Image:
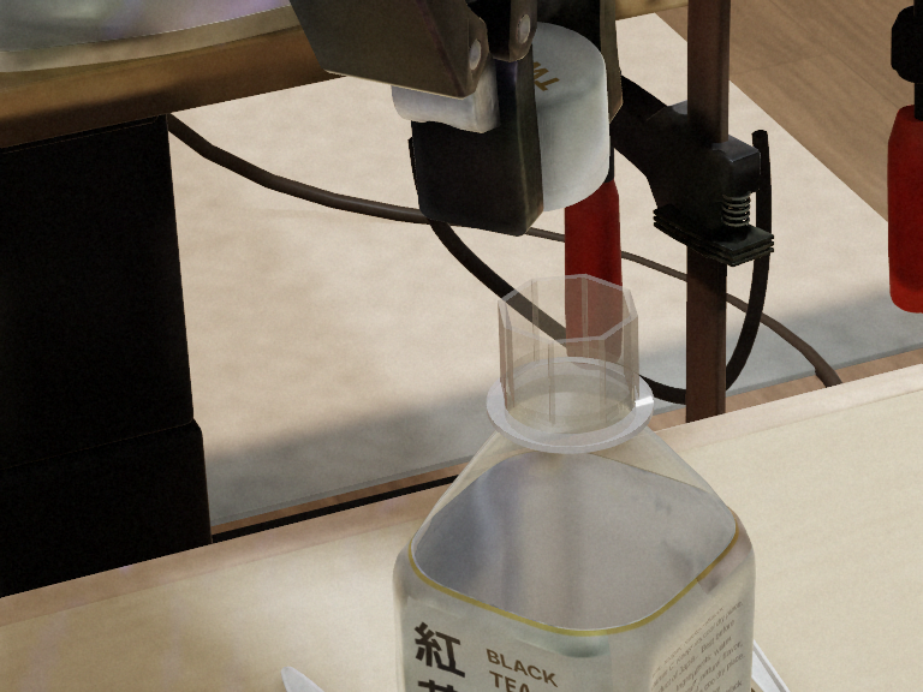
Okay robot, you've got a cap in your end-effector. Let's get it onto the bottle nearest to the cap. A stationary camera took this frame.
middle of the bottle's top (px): x=567, y=308
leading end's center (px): x=523, y=162
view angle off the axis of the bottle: 60°
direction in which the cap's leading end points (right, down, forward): [0.01, 0.79, 0.61]
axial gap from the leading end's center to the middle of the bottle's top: 27.8 mm
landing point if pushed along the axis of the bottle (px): x=527, y=295
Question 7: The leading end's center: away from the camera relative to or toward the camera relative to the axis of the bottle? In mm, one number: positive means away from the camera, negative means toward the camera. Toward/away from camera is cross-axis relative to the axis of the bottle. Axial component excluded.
+5.3
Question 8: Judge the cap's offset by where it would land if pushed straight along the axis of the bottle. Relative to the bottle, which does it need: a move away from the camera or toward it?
toward
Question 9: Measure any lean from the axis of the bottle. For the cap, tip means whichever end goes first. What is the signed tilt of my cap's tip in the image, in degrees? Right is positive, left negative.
-2°
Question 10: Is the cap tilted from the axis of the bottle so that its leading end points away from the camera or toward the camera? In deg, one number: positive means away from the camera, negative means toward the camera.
+7
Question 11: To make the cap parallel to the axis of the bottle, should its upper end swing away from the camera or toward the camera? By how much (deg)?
away, 7°
